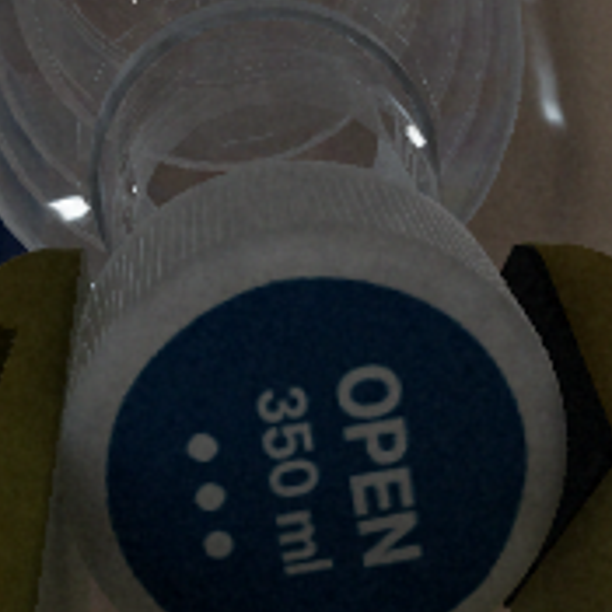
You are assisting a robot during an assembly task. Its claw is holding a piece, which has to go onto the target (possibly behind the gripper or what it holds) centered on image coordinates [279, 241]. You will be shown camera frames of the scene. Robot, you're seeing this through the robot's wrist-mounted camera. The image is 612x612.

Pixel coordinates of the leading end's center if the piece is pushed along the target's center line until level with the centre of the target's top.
(281, 293)
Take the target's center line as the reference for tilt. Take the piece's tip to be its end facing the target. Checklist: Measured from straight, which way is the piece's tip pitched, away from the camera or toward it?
The tip is pitched 5° away from the camera.
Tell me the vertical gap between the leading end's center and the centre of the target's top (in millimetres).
13.1 mm
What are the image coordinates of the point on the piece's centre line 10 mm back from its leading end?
(312, 441)
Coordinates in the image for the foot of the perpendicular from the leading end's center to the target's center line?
(297, 317)
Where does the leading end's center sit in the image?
(298, 375)
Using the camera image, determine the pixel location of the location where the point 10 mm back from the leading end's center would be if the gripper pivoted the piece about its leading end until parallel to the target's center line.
(314, 454)
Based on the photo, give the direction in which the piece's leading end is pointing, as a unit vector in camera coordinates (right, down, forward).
[-0.09, -0.29, 0.95]
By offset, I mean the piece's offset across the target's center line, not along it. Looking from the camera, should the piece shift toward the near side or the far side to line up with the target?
Near side
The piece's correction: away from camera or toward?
Toward the camera.
